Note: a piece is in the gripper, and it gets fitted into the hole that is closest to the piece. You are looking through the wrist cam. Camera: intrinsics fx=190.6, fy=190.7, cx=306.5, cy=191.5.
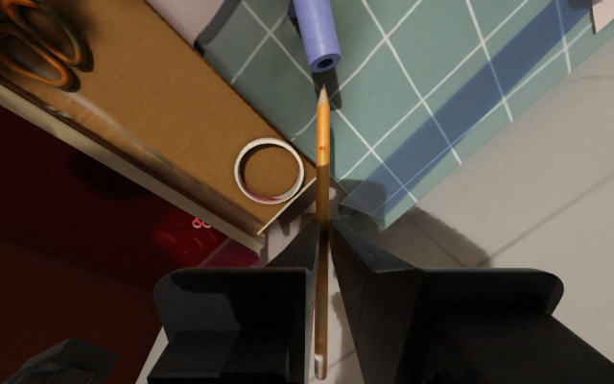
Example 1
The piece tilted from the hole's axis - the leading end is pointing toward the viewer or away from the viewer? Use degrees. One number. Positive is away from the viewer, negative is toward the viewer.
10.6
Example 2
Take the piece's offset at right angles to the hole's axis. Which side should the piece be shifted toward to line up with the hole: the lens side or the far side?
the lens side
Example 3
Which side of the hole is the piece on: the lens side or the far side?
the far side
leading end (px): (323, 82)
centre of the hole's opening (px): (325, 63)
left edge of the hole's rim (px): (316, 66)
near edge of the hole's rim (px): (324, 59)
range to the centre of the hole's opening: 12.2 cm
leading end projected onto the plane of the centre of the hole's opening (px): (320, 69)
